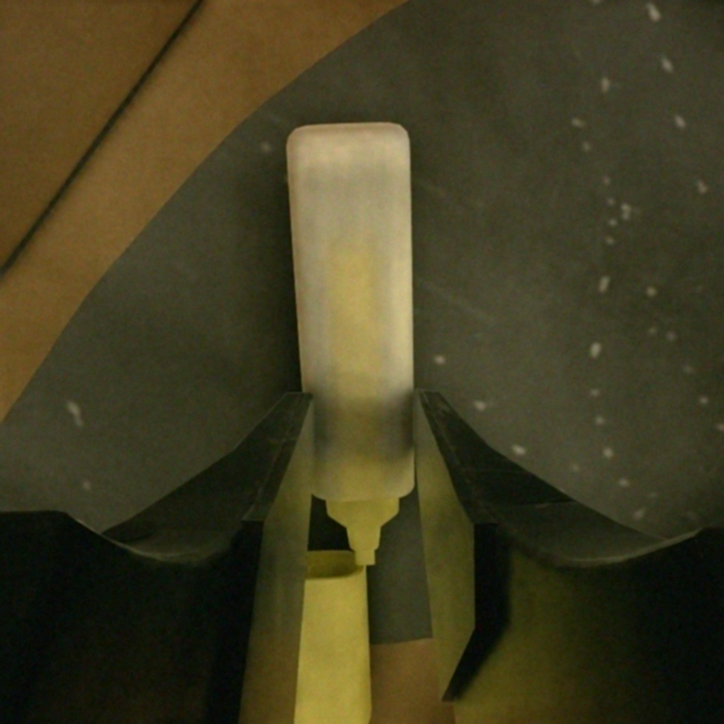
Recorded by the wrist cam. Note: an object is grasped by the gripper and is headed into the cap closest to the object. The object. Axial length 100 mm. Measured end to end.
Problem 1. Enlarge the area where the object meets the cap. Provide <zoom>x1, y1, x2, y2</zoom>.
<zoom>270, 400, 590, 720</zoom>
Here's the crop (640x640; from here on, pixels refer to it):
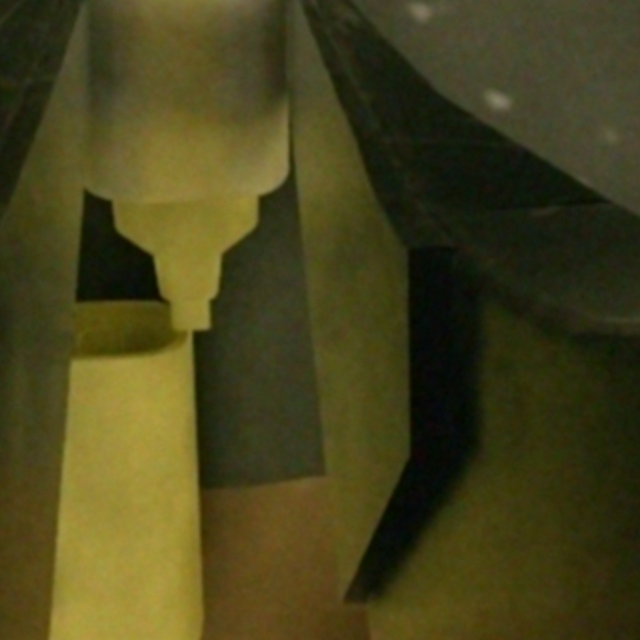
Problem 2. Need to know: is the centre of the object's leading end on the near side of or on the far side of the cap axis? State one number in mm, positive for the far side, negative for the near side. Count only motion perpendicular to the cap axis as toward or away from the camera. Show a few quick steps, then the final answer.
Leading end at (190, 326), cap at (94, 329)
Gap along the axis ≈ 1.3 mm
Pushed straight in, it lands at (191, 336)
Its miss has a component of 13.9 px to the near side
Scale that way ≈ 3.78 px/mm
Offset = 13.9 / 3.78 = 3.7 mm
Answer: -3.7
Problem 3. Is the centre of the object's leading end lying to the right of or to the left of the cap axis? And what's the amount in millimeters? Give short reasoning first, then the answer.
Leading end at (190, 326), cap at (94, 329)
Gap along the axis ≈ 1.3 mm
Pushed straight in, it lands at (191, 336)
Its miss has a component of 96.2 px right
Scale that way ≈ 8.26 px/mm
Offset = 96.2 / 8.26 = 11.6 mm
Answer: Right, 11.6 mm
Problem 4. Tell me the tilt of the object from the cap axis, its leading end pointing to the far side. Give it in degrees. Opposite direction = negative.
13
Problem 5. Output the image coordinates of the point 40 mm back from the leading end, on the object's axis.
(178, 29)
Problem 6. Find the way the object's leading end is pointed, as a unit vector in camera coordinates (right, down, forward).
[0.03, 0.92, 0.39]
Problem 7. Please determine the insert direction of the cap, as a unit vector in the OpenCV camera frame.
[0.05, 0.98, 0.18]
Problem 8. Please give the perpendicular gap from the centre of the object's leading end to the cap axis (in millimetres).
12.2 mm
